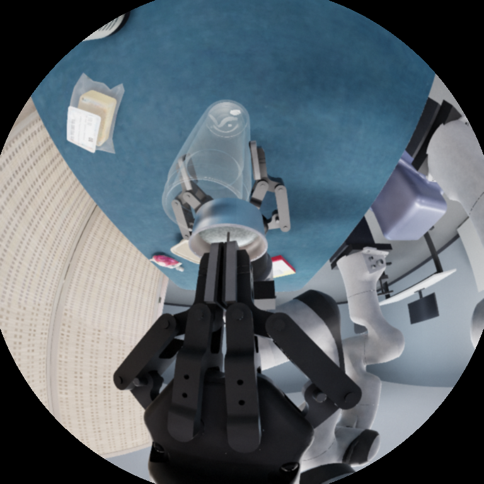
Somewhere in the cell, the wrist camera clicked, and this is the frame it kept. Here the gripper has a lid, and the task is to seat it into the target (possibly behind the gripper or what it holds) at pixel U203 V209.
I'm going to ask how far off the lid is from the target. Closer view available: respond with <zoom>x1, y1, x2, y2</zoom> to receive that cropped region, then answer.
<zoom>130, 150, 320, 340</zoom>
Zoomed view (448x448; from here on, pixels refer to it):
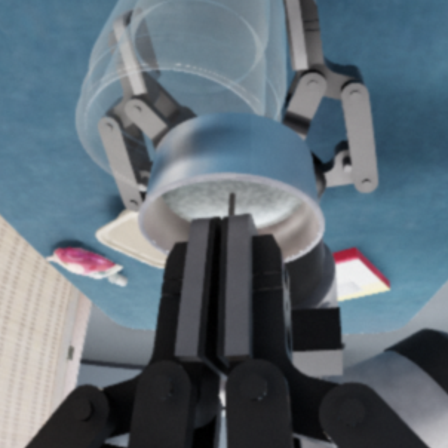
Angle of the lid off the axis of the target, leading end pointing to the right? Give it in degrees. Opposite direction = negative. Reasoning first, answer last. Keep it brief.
Leading end at [233, 168]
10 mm back along its center line: [232, 196]
If it were straight, that would be at [231, 196]
The difference has a component of 1.0 px to the right
At about 3.49 px/mm, that's 1.0 / 3.49 = 0.3 mm
Its rear end leans asin(0.3 / 10) = 2° that way, so its leading end points to the left
Answer: -2
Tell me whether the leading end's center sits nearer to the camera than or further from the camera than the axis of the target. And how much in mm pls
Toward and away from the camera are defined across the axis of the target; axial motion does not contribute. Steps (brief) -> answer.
Leading end at [233, 168], target at [173, 141]
Gap along the axis ≈ 4.9 mm
Pushed straight in, it lands at [234, 155]
Its miss has a component of 6.7 px further from the camera
Scale that way ≈ 2.11 px/mm
Offset = 6.7 / 2.11 = 3.2 mm
Answer: 3.2 mm further
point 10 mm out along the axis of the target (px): [168, 167]
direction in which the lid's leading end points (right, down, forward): [-0.01, -0.86, 0.52]
